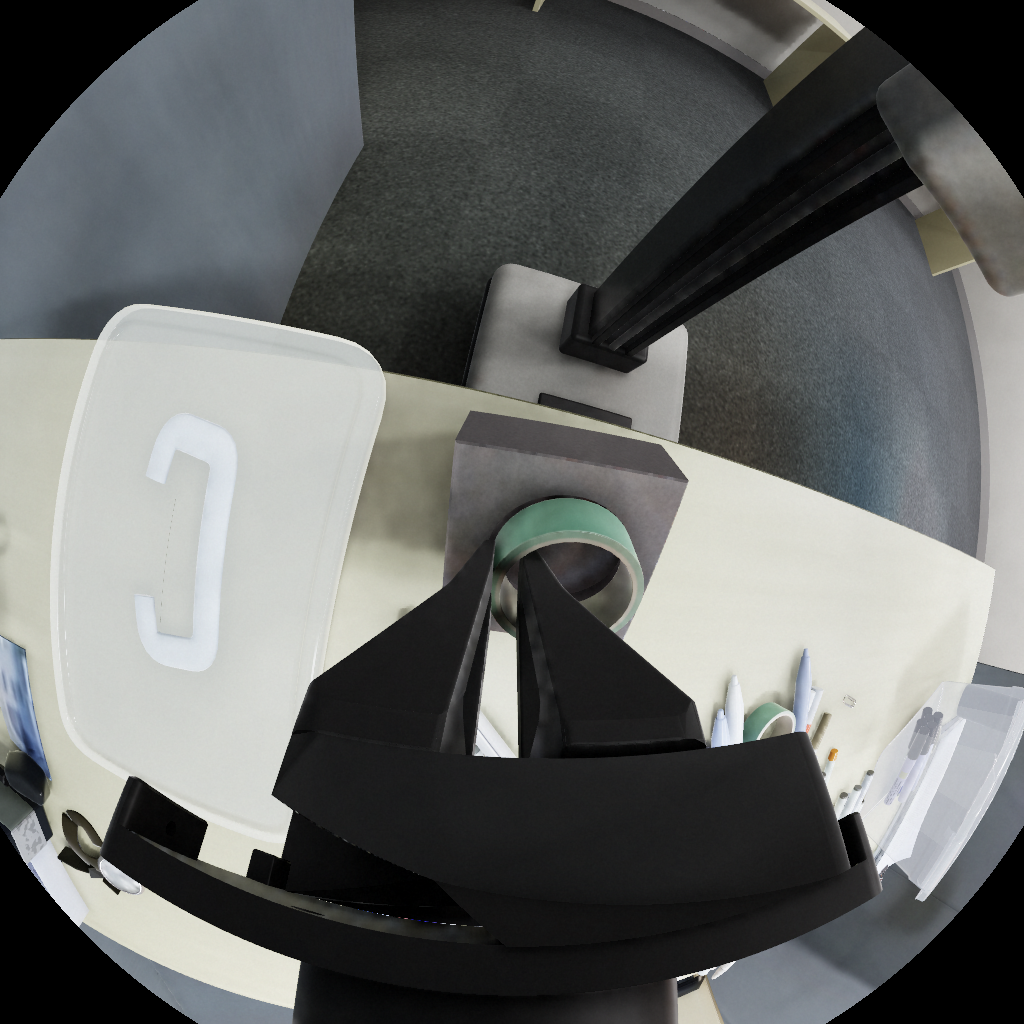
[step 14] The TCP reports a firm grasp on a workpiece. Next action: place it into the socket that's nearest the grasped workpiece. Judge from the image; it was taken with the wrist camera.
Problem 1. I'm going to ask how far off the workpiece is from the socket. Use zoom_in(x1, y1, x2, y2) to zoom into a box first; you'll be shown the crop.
zoom_in(400, 370, 720, 690)
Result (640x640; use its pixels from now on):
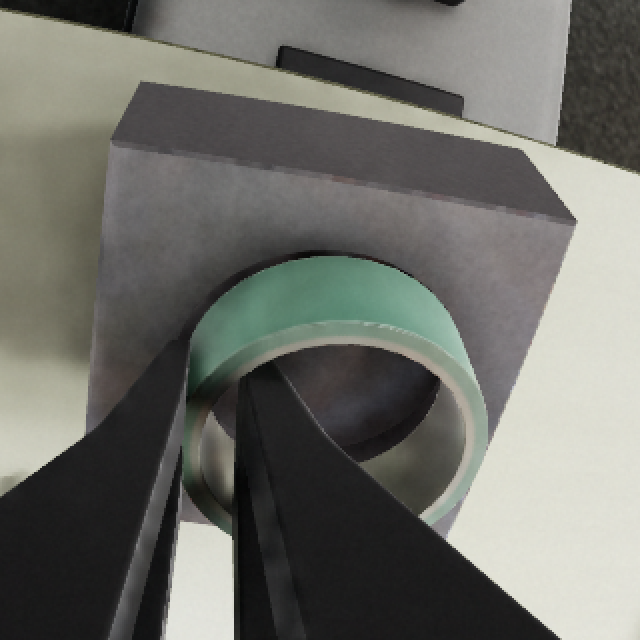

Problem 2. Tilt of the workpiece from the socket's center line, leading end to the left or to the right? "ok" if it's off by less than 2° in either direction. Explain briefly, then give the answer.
Leading end at [324, 380]
10 mm back along its center line: [329, 422]
If it were straight, that would be at [328, 422]
The difference has a component of 1.4 px to the right
At about 7.06 px/mm, that's 1.4 / 7.06 = 0.2 mm
Its tail end leans asin(0.2 / 10) = 1° that way, so its leading end points to the left
=> ok

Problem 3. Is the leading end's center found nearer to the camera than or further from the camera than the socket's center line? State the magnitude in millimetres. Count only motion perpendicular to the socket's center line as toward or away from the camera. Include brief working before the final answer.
Leading end at [324, 380], socket at [318, 381]
Gap along the axis ≈ 3.2 mm
Pushed straight in, it lands at [323, 368]
Its miss has a component of 12.5 px nearer to the camera
Scale that way ≈ 5.2 px/mm
Offset = 12.5 / 5.2 = 2.4 mm
=> Nearer, 2.4 mm
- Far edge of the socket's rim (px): [327, 487]
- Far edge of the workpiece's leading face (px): [332, 482]
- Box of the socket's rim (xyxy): [171, 250, 463, 488]
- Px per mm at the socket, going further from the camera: 5.1
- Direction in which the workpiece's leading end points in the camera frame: [0.02, -0.50, 0.87]
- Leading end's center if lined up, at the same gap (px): [319, 393]
